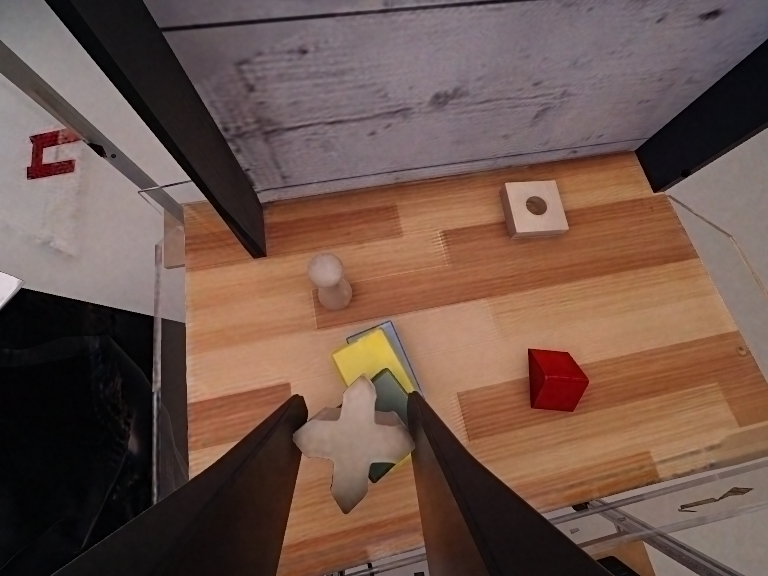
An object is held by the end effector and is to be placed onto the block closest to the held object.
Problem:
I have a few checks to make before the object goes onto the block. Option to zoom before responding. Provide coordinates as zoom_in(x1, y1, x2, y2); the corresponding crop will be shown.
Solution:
zoom_in(250, 336, 490, 576)
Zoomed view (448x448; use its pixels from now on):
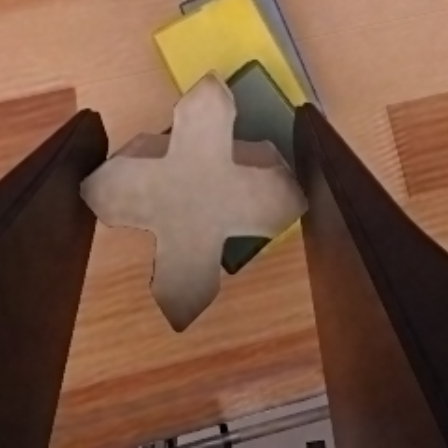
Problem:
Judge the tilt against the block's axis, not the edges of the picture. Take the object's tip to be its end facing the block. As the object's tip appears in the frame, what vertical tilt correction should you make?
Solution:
Tip tilted down
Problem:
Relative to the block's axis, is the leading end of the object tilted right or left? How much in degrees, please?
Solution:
Right, 1 deg
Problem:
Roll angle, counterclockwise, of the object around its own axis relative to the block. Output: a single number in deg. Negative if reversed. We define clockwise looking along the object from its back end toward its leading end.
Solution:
+2
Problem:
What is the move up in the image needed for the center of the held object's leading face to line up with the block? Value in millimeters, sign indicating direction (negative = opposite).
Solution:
-1.1
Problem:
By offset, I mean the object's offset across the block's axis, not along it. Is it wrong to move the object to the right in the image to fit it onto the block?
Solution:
No
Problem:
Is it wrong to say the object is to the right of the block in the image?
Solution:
Yes
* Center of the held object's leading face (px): (201, 163)
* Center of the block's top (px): (244, 162)
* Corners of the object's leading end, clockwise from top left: (108, 157), (213, 66), (294, 168), (189, 268)
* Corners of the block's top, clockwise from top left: (140, 151), (256, 56), (346, 173), (230, 281)
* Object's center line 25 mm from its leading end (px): (194, 196)
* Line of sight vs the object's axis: 10 deg
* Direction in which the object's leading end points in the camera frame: [-0.04, 0.25, 0.97]
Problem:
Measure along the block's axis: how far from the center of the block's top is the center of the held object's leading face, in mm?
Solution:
Can't tell exactly when looking along the axis: probably 5 to 18 mm. A side view would settle it.
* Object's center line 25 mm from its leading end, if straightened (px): (196, 190)
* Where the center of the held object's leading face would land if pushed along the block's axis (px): (203, 156)
